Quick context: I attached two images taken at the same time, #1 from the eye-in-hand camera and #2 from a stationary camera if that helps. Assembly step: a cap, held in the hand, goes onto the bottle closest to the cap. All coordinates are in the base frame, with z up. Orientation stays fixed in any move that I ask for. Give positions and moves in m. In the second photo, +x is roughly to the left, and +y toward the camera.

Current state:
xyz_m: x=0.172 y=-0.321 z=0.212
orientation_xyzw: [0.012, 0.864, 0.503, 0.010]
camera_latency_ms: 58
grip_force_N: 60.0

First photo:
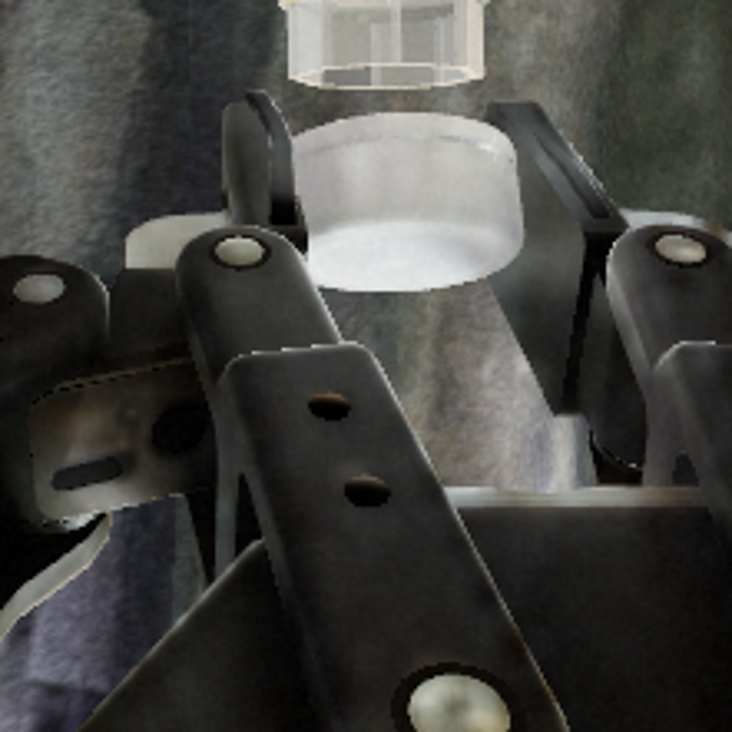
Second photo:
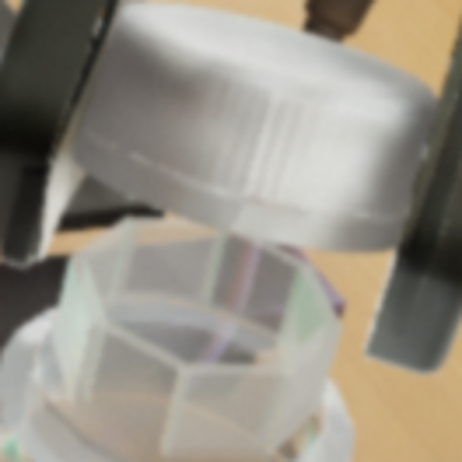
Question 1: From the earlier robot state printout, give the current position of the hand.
x=0.172 y=-0.321 z=0.212
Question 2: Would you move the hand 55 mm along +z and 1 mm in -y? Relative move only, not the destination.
x=0.000 y=-0.001 z=0.055
